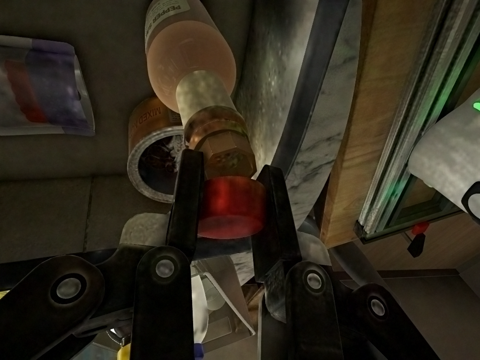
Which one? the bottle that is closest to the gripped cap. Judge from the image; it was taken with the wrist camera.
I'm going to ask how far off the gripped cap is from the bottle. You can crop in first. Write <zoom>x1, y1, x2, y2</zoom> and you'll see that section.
<zoom>150, 130, 290, 270</zoom>
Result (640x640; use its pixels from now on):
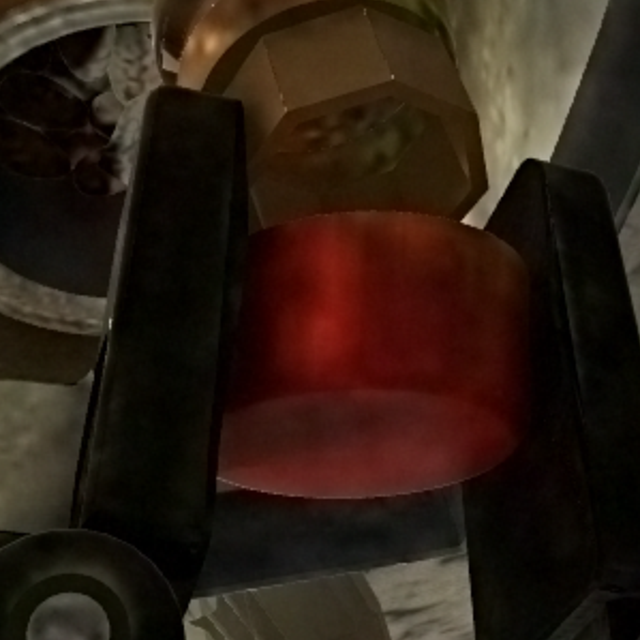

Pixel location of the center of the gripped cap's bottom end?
[363, 290]

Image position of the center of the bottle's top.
[365, 188]

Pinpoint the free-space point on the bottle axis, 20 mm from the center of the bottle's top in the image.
[437, 384]

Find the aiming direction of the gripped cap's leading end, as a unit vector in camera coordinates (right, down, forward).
[-0.03, -0.85, 0.52]

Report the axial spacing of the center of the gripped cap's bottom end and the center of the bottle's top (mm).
5.1

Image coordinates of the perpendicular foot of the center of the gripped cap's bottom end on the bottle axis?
[382, 233]

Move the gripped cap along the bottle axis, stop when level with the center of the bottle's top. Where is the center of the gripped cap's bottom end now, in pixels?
[348, 245]

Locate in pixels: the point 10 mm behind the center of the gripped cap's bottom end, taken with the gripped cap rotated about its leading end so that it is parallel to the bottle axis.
[395, 387]

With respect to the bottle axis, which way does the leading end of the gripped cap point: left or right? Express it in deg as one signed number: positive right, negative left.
16

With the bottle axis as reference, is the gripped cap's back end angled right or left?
left

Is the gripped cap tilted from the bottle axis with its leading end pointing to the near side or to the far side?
near side

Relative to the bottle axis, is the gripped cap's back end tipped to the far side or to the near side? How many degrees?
11° to the far side

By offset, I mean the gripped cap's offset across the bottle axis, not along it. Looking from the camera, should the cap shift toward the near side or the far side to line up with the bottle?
Near side

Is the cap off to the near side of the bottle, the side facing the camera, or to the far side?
far
